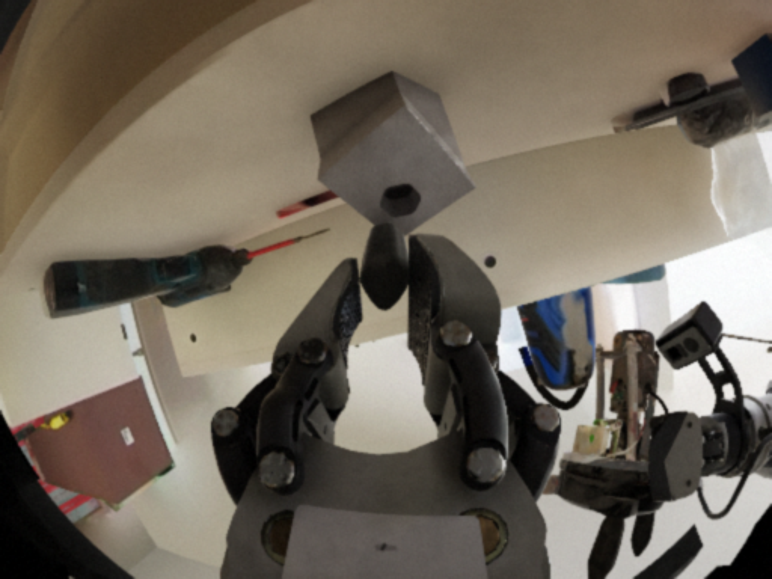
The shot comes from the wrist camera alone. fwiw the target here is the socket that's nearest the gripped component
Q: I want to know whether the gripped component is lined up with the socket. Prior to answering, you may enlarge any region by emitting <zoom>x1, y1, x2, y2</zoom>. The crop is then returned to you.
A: <zoom>290, 170, 500, 380</zoom>
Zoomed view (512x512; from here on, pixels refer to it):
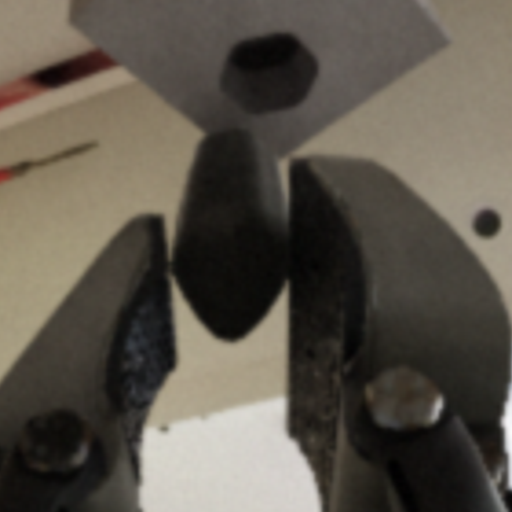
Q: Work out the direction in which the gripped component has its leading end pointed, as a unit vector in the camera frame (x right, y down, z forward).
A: [0.01, -0.62, 0.78]
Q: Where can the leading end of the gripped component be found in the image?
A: [233, 138]
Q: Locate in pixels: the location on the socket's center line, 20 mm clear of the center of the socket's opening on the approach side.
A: [282, 140]
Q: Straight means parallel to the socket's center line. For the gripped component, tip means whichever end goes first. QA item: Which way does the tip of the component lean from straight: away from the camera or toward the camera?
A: The tip leans 12° away from the camera.
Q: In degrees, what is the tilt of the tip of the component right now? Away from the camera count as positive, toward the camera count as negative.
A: +12°
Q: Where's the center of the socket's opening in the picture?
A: [269, 75]
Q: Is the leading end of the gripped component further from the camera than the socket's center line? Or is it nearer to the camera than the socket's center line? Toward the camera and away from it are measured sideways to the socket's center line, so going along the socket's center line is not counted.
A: further
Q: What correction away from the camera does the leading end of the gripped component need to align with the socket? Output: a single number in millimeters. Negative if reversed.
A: -11.0
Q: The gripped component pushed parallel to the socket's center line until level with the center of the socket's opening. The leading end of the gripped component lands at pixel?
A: [232, 127]
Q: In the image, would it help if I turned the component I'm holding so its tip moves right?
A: No
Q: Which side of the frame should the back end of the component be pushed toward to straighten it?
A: Right
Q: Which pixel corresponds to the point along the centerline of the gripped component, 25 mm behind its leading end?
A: [232, 207]
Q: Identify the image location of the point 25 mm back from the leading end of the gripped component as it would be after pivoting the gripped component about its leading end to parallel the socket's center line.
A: [246, 228]
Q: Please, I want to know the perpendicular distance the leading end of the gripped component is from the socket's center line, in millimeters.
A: 14.1 mm
